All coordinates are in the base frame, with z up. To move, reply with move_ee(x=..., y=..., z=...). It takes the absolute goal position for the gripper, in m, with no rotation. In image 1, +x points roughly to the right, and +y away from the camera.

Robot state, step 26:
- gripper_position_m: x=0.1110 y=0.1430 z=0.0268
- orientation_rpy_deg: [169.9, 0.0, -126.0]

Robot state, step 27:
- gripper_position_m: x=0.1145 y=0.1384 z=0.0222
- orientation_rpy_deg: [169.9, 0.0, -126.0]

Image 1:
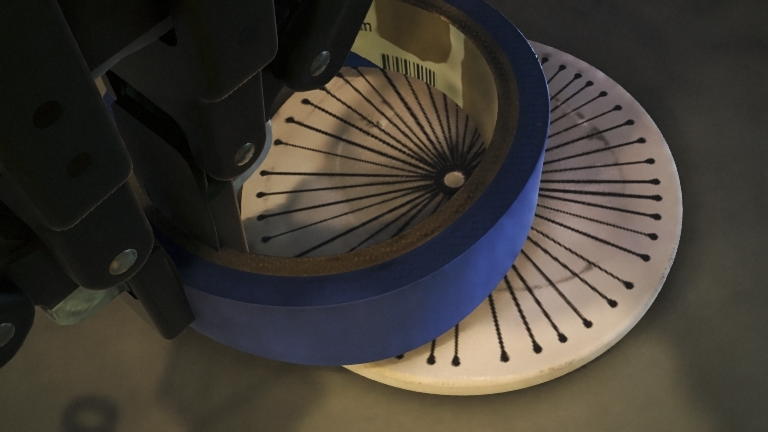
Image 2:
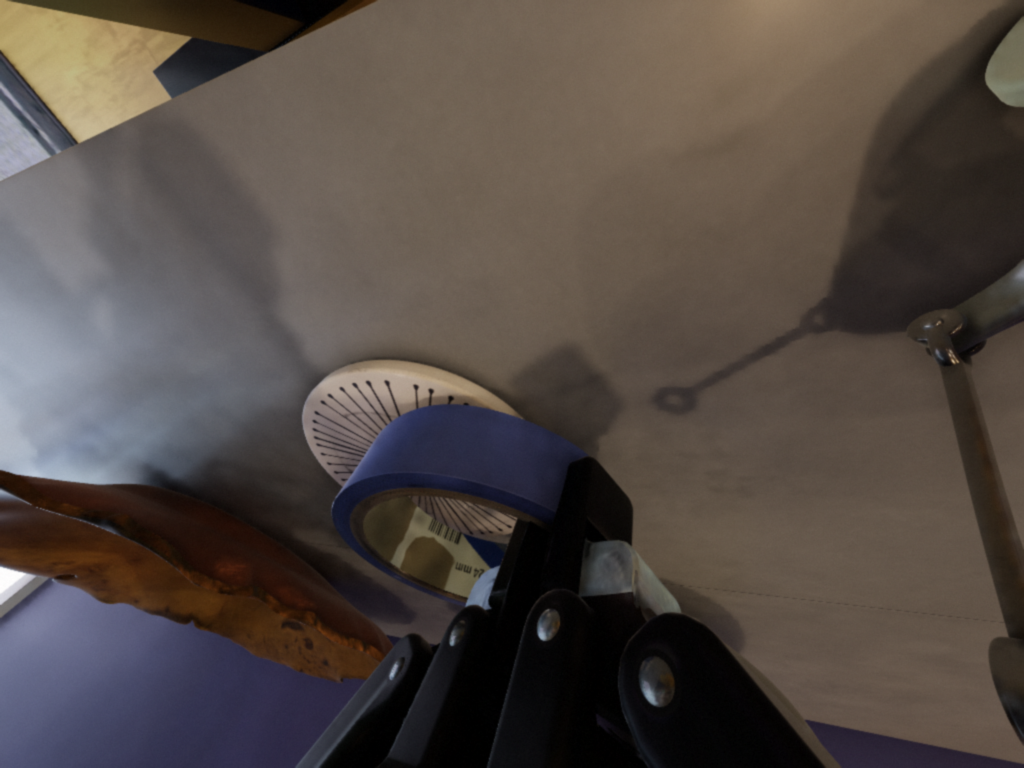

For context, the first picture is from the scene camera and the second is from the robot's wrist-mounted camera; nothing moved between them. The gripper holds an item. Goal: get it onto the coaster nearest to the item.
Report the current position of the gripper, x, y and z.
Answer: x=0.1145 y=0.1384 z=0.0222
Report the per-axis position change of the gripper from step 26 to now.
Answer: x=0.0035 y=-0.0046 z=-0.0046
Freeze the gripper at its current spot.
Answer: move_ee(x=0.1145, y=0.1384, z=0.0222)
